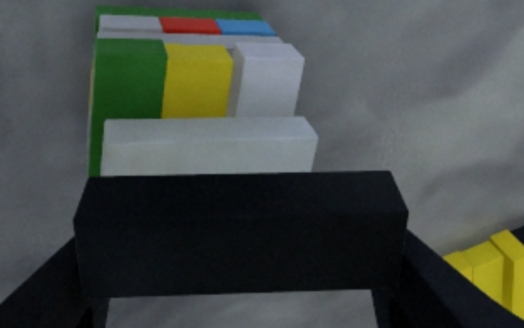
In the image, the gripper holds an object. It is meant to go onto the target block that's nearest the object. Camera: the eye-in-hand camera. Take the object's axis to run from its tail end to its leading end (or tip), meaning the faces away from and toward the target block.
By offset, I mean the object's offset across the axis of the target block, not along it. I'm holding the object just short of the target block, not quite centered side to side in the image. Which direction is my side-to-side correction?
Rightward.

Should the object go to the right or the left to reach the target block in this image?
The right

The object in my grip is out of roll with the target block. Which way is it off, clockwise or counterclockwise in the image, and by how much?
Counterclockwise, by 8°.

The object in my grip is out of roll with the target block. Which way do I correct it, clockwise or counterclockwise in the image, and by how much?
Clockwise, by 8°.

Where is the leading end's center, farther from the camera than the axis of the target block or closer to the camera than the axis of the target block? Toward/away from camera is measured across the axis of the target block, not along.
farther

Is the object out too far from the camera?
Yes

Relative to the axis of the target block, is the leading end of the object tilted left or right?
right

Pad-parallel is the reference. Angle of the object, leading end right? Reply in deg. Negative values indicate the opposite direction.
-1

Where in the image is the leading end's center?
(241, 209)

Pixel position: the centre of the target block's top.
(198, 89)

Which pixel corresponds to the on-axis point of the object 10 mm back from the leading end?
(243, 256)

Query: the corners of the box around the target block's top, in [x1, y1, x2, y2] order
[160, 59, 236, 119]

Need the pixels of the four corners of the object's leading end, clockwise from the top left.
(87, 174), (391, 168), (381, 241), (96, 249)

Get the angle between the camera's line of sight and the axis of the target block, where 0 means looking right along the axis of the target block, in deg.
31°

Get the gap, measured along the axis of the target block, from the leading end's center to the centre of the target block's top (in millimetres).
40.1 mm

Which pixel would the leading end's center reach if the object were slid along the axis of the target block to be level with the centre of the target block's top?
(196, 98)
